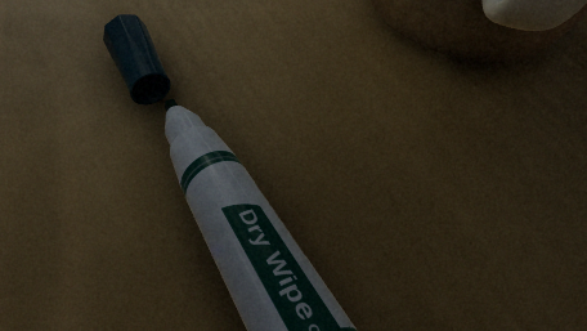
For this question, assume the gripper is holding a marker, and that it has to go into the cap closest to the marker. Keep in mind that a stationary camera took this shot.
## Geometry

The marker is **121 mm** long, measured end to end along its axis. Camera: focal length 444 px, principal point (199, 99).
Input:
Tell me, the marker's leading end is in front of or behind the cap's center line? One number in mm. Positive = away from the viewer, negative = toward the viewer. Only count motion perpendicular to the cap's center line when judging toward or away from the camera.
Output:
3

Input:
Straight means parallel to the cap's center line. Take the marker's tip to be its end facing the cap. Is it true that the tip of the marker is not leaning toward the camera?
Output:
Yes

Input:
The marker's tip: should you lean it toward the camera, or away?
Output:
toward
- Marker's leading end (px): (168, 103)
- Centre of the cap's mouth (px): (150, 89)
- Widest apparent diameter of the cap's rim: 38 px
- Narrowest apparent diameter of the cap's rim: 27 px
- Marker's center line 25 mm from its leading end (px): (194, 149)
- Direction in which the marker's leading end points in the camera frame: [-0.36, -0.54, 0.76]
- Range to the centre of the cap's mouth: 15.3 cm
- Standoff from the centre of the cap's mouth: 6 mm
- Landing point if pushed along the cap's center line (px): (162, 90)
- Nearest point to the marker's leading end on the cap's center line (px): (156, 102)
